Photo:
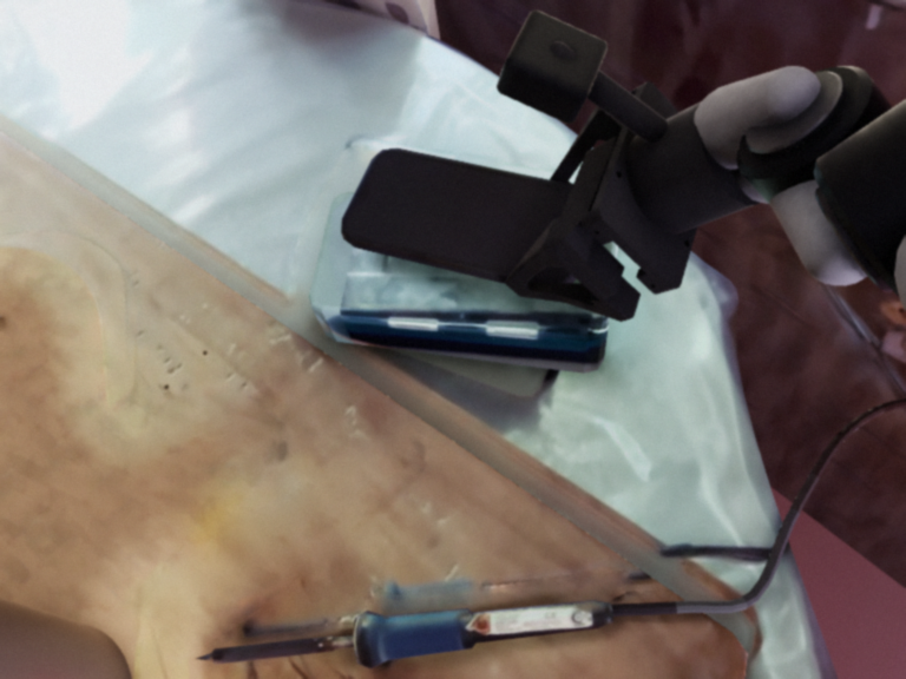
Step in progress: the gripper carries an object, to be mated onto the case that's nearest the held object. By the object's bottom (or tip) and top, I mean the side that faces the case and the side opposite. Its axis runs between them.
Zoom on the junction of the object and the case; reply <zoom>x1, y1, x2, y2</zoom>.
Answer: <zoom>230, 0, 780, 550</zoom>
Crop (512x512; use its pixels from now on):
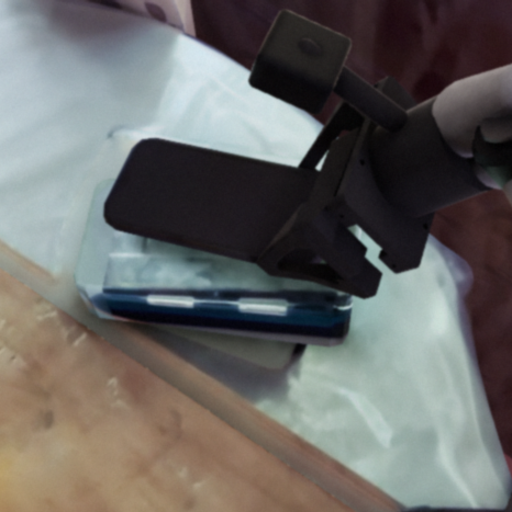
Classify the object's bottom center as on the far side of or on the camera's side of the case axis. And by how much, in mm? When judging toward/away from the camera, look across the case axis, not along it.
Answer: 8.4 mm to the far side
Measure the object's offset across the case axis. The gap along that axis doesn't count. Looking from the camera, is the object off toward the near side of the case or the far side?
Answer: Far side
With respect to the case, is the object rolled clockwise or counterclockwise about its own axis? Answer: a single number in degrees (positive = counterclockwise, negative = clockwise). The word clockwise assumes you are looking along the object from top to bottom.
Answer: -13
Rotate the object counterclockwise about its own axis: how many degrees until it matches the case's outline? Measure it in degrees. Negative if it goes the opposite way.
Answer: 13
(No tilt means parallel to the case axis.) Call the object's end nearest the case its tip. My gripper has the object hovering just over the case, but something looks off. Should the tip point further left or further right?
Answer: Further left.
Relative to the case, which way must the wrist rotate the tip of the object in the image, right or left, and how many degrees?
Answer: Left, 2 degrees
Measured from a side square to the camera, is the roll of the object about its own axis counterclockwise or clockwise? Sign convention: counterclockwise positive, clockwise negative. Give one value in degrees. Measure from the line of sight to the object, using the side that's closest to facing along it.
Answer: -29
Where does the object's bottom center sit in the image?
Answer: (224, 206)
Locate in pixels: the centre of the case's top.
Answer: (217, 241)
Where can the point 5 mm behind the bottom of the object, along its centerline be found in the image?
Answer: (223, 201)
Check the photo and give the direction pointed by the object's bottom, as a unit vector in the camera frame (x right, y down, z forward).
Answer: [0.13, 0.46, 0.88]
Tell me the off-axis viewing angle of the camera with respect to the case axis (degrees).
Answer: 33
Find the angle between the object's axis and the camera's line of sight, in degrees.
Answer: 36
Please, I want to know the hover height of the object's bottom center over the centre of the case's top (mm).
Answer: 28.6
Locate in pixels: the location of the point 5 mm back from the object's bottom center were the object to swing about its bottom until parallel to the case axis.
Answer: (224, 201)
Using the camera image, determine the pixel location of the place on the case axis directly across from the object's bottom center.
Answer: (213, 218)
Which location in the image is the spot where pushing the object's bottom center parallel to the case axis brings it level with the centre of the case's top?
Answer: (228, 229)
